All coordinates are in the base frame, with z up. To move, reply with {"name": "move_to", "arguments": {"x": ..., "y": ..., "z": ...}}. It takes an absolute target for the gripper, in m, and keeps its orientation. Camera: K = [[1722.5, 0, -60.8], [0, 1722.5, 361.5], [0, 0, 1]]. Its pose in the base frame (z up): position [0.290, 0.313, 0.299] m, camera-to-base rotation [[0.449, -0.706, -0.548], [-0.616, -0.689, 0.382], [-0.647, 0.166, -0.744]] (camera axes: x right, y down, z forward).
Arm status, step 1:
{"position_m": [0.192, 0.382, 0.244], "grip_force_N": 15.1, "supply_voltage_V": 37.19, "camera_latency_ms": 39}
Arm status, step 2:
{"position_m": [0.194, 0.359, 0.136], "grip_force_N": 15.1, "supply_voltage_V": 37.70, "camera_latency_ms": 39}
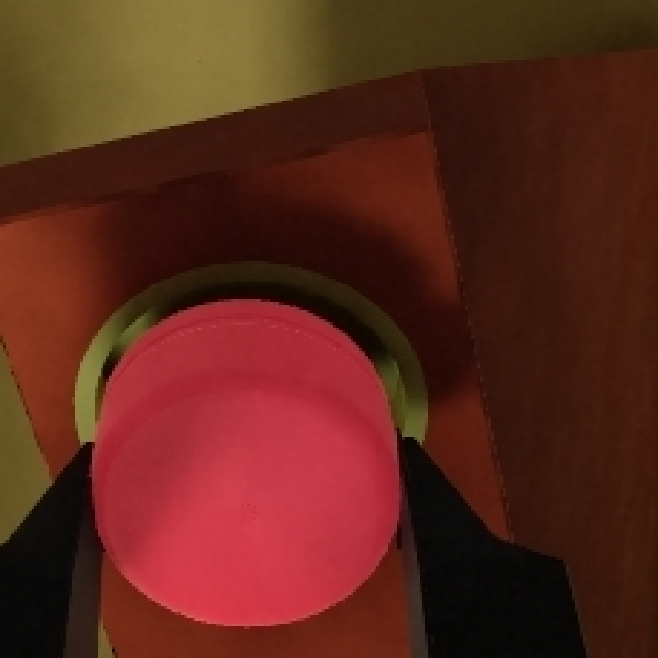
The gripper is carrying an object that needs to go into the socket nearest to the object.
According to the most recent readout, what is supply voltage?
37.70 V
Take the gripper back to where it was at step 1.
{"name": "move_to", "arguments": {"x": 0.192, "y": 0.382, "z": 0.244}}
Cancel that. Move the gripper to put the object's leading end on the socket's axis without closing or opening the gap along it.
{"name": "move_to", "arguments": {"x": 0.192, "y": 0.358, "z": 0.135}}
